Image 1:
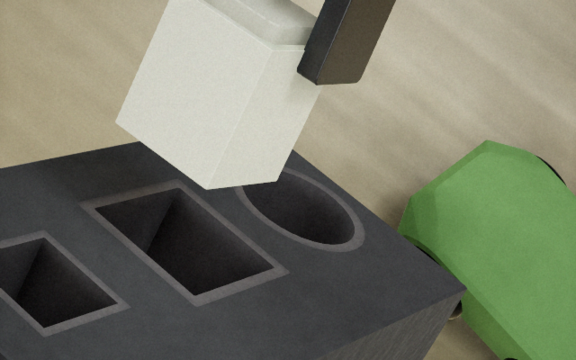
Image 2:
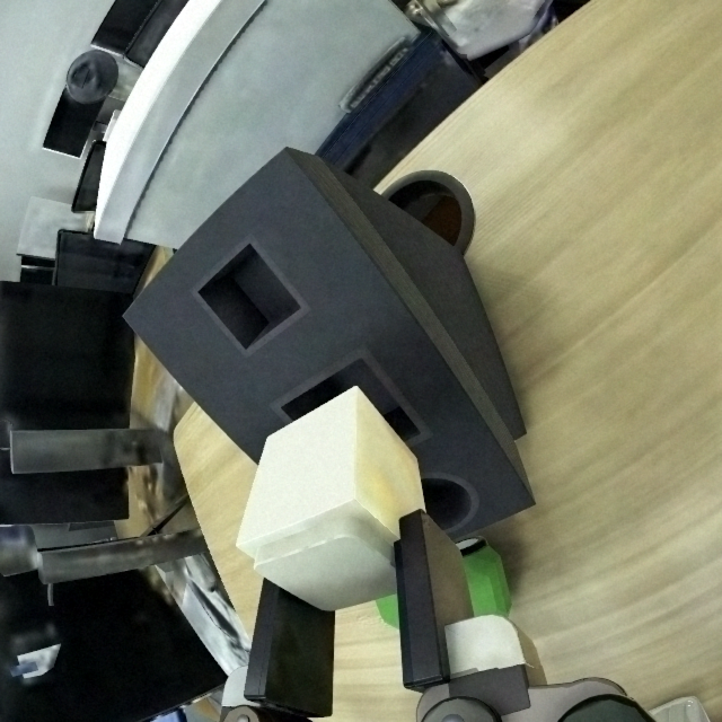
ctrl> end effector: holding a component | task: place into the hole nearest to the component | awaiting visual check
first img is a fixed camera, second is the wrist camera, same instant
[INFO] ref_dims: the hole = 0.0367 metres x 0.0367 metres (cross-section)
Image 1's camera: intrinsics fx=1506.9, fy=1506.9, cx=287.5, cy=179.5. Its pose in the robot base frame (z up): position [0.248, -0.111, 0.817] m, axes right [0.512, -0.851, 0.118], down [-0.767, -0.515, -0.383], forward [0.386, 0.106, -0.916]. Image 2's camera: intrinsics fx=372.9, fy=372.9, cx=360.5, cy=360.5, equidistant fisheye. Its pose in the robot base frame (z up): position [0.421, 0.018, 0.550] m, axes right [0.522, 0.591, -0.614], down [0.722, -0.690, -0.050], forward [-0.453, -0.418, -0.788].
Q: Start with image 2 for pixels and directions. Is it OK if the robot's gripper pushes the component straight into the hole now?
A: No. Swing the component's tail end 6° to the left, pivoting on its leading end. Move the component 0.80 cm away from the viewer. Then guide it straight in.
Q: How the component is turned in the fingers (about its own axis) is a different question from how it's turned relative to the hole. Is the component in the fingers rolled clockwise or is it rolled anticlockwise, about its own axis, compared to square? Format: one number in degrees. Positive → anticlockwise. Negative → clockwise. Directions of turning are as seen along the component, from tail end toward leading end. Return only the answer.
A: 0
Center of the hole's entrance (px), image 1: (186, 238)
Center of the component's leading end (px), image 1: (196, 152)
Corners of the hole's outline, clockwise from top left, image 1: (93, 208), (179, 187), (275, 267), (194, 296)
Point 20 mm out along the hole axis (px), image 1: (218, 177)
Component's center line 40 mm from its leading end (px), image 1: (262, 12)
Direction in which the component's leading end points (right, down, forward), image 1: [-0.42, 0.85, 0.33]
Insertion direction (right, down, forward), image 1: [-0.43, 0.80, 0.41]
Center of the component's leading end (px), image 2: (343, 448)
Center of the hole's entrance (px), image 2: (350, 421)
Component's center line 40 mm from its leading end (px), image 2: (336, 568)
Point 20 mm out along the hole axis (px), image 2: (342, 458)
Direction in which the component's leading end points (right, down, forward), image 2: [0.00, -0.47, 0.88]
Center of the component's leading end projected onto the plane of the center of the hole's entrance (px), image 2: (353, 402)
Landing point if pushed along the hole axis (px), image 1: (158, 229)
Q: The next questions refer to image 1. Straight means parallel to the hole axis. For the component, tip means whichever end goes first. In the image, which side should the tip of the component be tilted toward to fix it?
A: Left
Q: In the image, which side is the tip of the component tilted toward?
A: Right
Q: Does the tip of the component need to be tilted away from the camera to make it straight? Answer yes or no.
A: yes
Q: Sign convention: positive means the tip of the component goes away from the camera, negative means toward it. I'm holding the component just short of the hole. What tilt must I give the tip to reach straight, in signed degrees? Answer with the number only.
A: 6
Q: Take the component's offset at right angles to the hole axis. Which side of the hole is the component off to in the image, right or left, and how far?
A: Left, 7.6 mm
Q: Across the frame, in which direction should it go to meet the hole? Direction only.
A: right
